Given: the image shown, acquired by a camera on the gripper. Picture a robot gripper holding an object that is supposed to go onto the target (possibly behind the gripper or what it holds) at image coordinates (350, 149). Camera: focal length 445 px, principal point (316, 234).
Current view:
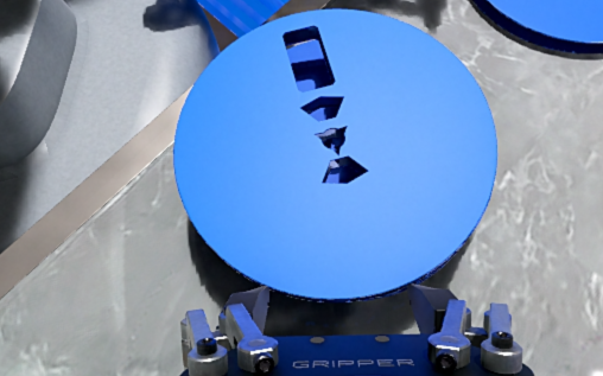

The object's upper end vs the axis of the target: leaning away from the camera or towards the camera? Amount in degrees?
1° towards

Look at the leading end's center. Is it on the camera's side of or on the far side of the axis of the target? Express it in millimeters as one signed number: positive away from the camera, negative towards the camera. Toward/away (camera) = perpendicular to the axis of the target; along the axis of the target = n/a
-11

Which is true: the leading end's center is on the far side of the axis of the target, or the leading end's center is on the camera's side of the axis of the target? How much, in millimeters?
11 mm to the camera's side

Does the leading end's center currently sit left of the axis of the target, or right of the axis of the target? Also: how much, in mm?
10 mm left

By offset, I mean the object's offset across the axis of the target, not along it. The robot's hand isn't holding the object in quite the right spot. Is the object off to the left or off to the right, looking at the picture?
It's off to the left.

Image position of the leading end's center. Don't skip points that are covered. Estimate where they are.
(333, 148)

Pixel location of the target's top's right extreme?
(496, 152)

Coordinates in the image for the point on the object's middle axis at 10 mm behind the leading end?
(333, 140)

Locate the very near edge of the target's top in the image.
(347, 290)

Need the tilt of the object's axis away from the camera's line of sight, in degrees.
28

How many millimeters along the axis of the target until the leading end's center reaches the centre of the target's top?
20 mm

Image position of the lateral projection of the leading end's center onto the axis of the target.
(351, 132)

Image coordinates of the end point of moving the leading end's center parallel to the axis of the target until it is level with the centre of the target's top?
(333, 164)

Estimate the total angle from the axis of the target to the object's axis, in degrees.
1

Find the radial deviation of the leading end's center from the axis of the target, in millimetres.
15
